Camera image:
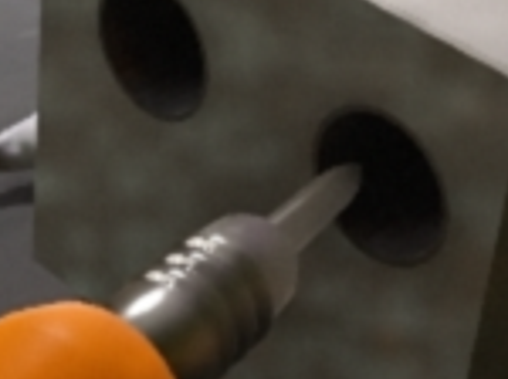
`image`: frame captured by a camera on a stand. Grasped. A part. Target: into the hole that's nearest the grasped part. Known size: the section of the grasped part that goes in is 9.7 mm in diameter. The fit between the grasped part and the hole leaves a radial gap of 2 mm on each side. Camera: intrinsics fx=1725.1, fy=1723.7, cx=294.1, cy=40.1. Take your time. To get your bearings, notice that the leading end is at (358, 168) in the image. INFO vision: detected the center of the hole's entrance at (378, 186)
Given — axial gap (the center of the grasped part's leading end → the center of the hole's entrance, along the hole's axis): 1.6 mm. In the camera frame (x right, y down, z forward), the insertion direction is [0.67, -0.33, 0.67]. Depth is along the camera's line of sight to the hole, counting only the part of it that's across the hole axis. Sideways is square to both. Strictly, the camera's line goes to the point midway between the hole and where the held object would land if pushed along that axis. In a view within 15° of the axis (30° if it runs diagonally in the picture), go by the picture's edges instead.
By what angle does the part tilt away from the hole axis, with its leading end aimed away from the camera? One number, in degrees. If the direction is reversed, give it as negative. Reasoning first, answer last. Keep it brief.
Leading end at (358, 168)
30 mm back along its center line: (154, 346)
If it were straight, that would be at (92, 325)
The difference has a component of 36.3 px towards the camera
At about 7.54 px/mm, that's 36.3 / 7.54 = 4.8 mm
Its rear end leans asin(4.8 / 30) = 9° that way, so its leading end points away from the camera
Final answer: 9
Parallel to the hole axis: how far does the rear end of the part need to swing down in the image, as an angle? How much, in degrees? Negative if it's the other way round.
-7
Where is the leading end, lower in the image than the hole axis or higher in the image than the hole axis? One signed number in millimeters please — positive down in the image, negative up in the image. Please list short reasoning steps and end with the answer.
Leading end at (358, 168), hole at (378, 186)
Gap along the axis ≈ 1.6 mm
Pushed straight in, it lands at (370, 161)
Its miss has a component of 25.5 px up in the image
Scale that way ≈ 11.83 px/mm
Offset = 25.5 / 11.83 = 2.2 mm
Final answer: -2.2
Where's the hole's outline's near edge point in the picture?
(426, 158)
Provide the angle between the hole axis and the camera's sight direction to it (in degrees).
48°
